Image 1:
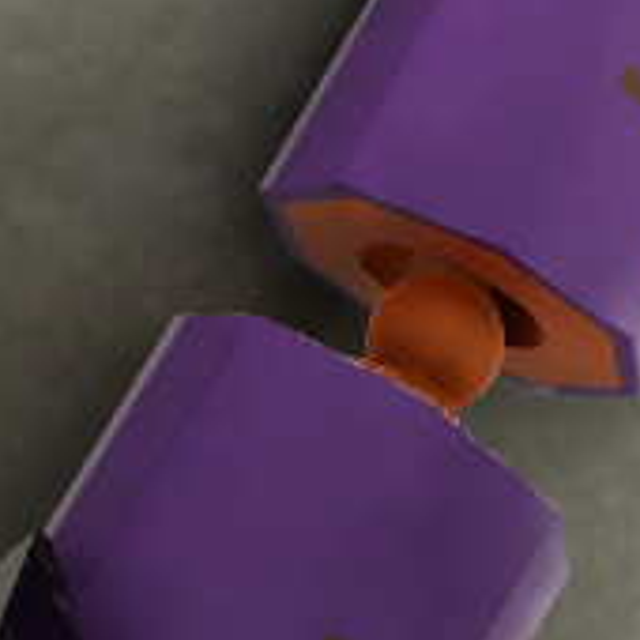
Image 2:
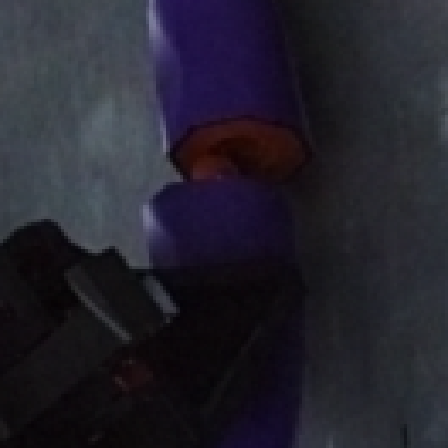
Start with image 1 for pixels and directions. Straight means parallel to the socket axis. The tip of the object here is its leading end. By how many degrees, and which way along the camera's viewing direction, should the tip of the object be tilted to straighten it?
3° toward the camera

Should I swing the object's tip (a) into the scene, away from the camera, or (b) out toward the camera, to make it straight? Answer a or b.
b

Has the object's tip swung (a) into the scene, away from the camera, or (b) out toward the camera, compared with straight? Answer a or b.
a

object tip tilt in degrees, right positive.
5

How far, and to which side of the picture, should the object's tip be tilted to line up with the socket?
5° to the left

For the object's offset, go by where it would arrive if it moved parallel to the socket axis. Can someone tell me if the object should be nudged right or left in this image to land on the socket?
It should be nudged left.

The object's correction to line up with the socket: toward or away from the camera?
Away

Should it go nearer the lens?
No
